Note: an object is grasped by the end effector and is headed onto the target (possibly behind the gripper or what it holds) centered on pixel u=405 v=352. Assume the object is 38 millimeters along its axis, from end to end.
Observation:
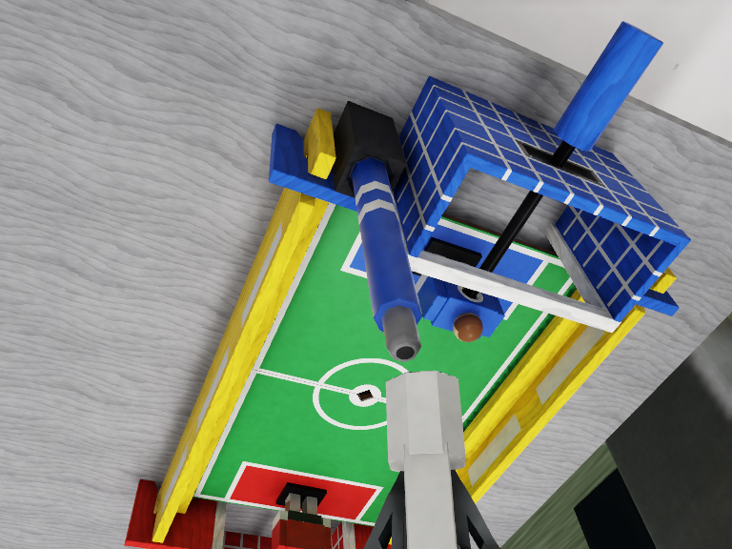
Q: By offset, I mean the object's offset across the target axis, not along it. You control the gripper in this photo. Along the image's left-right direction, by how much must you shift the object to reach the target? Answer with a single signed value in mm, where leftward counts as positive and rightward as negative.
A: +2.4 mm
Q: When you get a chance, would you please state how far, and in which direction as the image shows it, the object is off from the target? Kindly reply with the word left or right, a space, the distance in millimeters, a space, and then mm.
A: right 2.4 mm
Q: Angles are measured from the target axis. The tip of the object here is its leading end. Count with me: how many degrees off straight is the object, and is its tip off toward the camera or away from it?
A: 20 degrees, toward the camera.
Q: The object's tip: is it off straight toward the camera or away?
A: Toward, by 20°.
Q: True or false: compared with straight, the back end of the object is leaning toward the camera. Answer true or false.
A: false
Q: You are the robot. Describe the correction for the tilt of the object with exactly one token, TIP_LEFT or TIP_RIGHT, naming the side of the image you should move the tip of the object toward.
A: TIP_LEFT
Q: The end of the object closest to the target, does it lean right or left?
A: It leans right.
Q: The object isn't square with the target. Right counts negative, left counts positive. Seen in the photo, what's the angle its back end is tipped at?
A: 8°
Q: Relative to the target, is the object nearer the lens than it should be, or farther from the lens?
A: Nearer
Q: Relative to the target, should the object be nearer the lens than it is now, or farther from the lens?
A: Farther
